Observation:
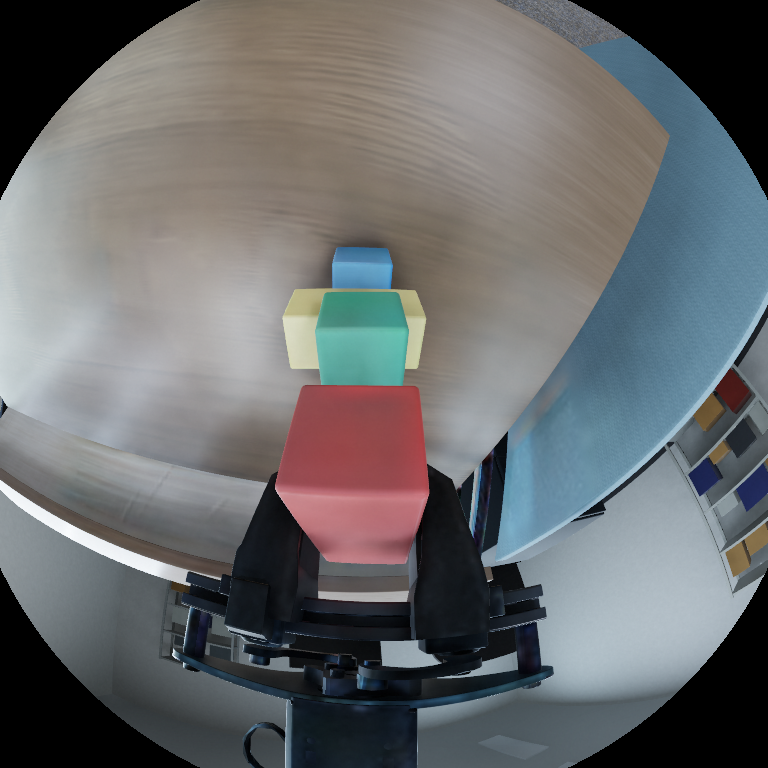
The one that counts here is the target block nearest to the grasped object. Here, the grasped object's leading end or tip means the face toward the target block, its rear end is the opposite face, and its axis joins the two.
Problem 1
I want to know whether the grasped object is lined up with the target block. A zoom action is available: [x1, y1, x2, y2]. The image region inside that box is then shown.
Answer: [160, 200, 570, 610]
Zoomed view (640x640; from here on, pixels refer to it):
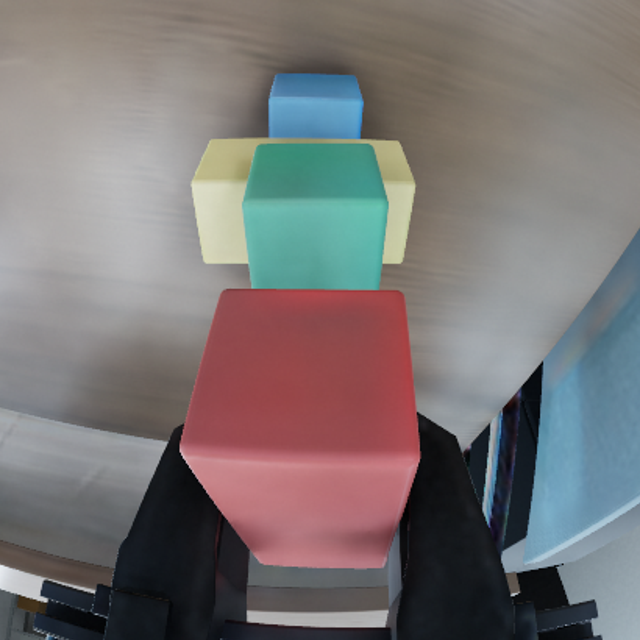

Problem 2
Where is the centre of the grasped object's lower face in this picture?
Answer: [320, 394]

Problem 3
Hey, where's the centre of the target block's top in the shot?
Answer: [315, 311]

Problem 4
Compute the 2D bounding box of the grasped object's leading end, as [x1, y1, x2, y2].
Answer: [219, 284, 405, 459]

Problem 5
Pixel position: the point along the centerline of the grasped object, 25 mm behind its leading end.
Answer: [313, 510]

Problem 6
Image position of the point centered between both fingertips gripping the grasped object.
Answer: [317, 458]

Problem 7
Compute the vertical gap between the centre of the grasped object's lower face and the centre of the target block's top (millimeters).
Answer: 24.4 mm

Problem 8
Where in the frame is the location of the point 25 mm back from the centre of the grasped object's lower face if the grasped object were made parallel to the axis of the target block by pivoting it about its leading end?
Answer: [324, 509]

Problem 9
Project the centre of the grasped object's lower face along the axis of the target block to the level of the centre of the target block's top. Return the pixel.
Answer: [317, 310]

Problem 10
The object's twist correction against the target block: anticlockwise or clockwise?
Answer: The twist correction is clockwise.

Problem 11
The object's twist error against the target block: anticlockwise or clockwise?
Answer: The twist error is anticlockwise.

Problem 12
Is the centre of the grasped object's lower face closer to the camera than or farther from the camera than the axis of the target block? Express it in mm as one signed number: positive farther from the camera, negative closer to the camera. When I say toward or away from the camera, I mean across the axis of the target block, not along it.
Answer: -0.1

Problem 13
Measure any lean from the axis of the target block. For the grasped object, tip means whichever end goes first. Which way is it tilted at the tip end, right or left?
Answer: right

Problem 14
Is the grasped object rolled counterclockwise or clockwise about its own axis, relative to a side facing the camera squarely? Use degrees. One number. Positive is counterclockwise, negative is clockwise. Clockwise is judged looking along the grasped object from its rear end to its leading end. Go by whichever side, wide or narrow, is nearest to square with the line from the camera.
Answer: +5

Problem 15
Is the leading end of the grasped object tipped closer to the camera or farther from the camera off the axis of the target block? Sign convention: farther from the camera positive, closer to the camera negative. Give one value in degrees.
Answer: -1

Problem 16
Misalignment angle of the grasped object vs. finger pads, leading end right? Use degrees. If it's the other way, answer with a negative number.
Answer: 0
